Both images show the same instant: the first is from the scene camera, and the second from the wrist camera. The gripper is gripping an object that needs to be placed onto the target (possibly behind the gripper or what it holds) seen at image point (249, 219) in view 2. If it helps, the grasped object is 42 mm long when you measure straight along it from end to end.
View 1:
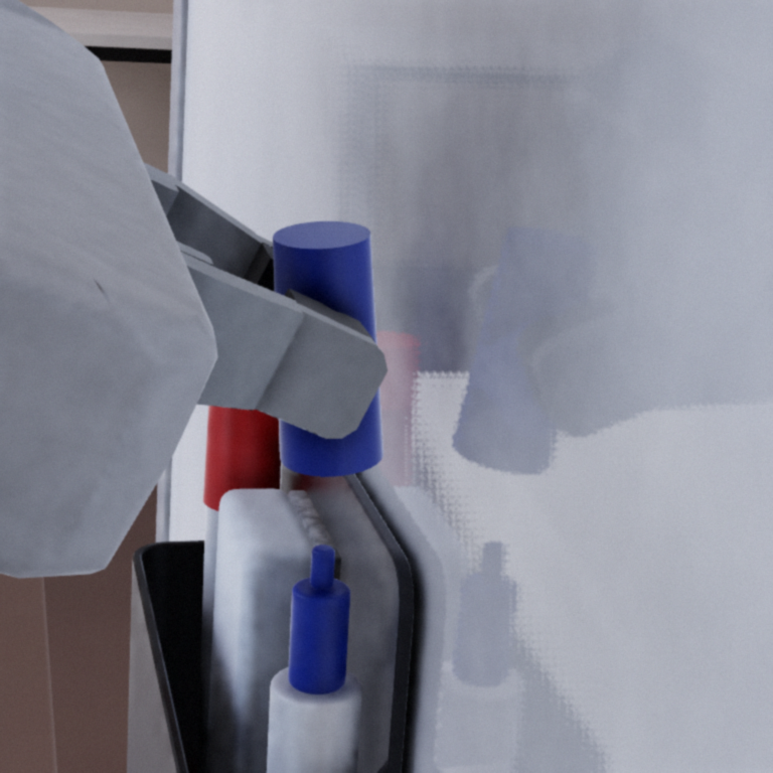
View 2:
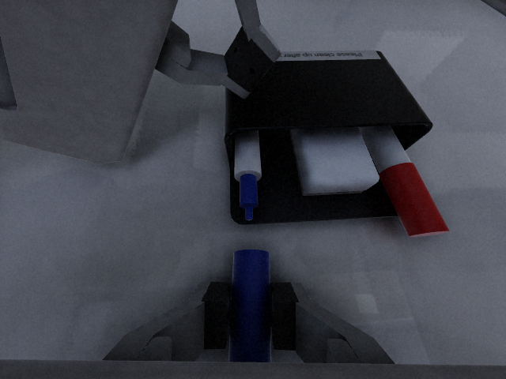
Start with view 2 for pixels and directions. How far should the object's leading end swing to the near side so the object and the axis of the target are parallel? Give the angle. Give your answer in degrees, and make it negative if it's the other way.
7
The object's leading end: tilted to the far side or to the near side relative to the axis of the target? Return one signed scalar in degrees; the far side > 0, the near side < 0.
7
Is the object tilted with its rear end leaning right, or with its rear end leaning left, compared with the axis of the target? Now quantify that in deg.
4 degrees left
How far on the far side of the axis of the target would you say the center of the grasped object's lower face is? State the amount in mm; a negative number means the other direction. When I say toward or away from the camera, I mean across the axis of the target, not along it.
0.5
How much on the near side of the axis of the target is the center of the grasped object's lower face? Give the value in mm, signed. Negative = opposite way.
-0.5
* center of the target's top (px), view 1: (323, 547)
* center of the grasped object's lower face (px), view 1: (331, 454)
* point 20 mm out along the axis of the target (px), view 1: (330, 445)
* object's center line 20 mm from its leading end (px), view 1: (327, 352)
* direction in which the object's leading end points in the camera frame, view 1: [0.03, 0.93, 0.37]
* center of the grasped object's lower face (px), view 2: (251, 253)
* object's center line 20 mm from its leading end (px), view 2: (250, 298)
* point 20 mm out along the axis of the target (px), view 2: (251, 257)
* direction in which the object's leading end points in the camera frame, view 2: [0.01, -0.85, 0.53]
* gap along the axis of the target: 18.1 mm
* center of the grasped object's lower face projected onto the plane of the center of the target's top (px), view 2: (249, 219)
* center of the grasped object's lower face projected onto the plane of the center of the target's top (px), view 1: (325, 546)
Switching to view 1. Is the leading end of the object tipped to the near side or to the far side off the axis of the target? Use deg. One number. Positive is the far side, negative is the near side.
5
